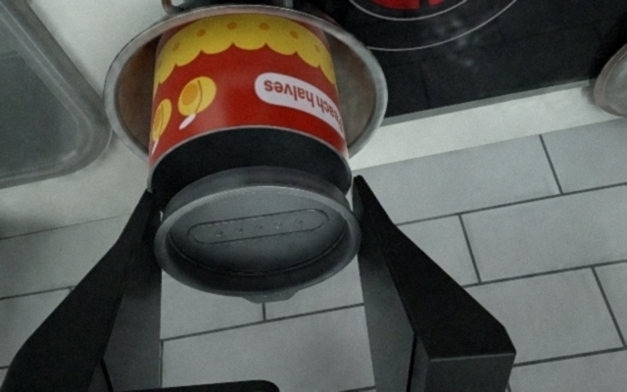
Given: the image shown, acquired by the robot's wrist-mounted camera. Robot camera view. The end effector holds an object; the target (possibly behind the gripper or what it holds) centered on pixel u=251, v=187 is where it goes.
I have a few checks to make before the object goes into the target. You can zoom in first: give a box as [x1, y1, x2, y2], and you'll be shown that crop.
[60, 20, 410, 370]
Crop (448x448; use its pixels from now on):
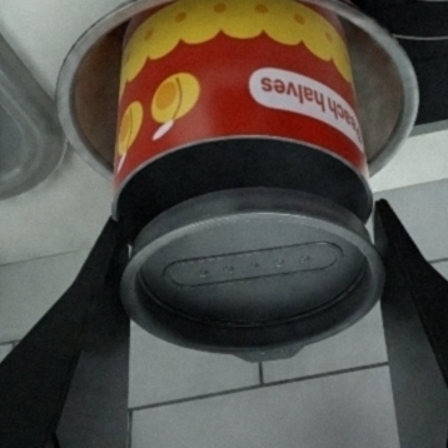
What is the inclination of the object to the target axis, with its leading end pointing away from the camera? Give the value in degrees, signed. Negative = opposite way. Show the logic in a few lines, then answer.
Leading end at [253, 260]
10 mm back along its center line: [255, 294]
If it were straight, that would be at [255, 296]
The difference has a component of 1.5 px nearer to the camera
At about 1.82 px/mm, that's 1.5 / 1.82 = 0.8 mm
Its rear end leans asin(0.8 / 10) = 5° that way, so its leading end points further from the camera
=> 5
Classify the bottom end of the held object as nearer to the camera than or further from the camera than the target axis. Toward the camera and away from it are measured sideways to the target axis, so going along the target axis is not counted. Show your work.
Leading end at [253, 260], target at [245, 213]
Gap along the axis ≈ 9.0 mm
Pushed straight in, it lands at [251, 230]
Its miss has a component of 17.3 px further from the camera
Scale that way ≈ 2.08 px/mm
Offset = 17.3 / 2.08 = 8.3 mm
=> Further
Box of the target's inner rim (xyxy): [117, 136, 367, 273]
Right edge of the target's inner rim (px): [367, 206]
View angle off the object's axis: 56 deg
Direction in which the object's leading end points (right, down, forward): [-0.10, -0.80, 0.59]
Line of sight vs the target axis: 57 deg
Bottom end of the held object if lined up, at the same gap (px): [247, 244]
